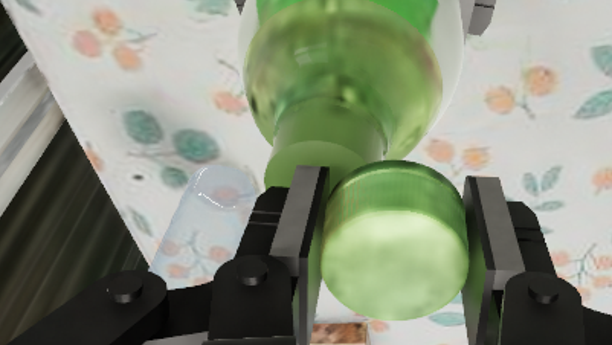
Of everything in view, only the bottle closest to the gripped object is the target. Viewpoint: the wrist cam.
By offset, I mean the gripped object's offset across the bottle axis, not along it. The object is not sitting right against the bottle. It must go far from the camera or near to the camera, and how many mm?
Near to the camera, by 1.3 mm.
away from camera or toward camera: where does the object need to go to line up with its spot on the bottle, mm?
toward camera, 1.3 mm
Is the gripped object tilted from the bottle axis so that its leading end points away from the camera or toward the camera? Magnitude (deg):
Away, 6 deg
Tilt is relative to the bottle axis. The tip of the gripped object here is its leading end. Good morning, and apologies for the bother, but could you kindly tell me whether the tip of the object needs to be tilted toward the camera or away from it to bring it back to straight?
Toward
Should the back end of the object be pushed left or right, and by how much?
Left, 2°
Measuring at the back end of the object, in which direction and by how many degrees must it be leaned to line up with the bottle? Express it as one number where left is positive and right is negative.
+2°
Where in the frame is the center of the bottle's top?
[320, 187]
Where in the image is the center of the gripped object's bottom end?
[395, 218]
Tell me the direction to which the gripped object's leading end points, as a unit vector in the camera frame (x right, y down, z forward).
[0.03, -0.56, 0.83]
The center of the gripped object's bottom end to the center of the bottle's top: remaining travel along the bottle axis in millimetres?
4.6 mm
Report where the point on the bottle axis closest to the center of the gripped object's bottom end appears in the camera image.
[317, 201]
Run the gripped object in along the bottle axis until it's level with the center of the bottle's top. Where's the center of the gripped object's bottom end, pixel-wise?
[396, 204]
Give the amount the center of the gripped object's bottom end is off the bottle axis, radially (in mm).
17.1 mm
